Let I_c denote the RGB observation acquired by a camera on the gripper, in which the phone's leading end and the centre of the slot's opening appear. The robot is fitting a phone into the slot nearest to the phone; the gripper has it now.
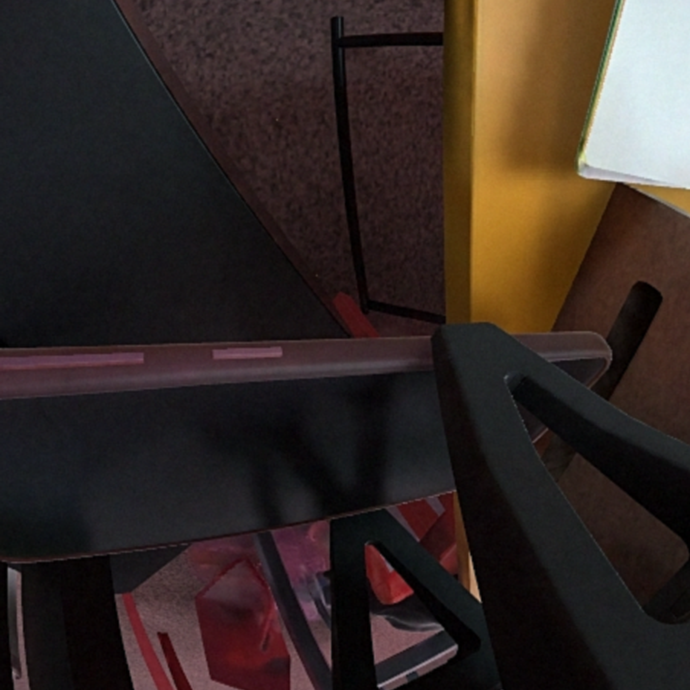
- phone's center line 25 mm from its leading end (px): (484, 431)
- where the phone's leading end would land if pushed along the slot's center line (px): (575, 410)
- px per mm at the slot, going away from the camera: 2.4
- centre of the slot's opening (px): (594, 393)
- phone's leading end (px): (544, 417)
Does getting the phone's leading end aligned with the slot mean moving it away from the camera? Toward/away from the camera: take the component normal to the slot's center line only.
no
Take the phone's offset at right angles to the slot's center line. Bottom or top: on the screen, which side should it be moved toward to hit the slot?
top
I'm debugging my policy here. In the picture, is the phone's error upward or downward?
Downward
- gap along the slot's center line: 16 mm
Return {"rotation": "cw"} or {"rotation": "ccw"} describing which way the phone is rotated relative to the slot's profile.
{"rotation": "cw"}
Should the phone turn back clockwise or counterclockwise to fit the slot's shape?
counterclockwise
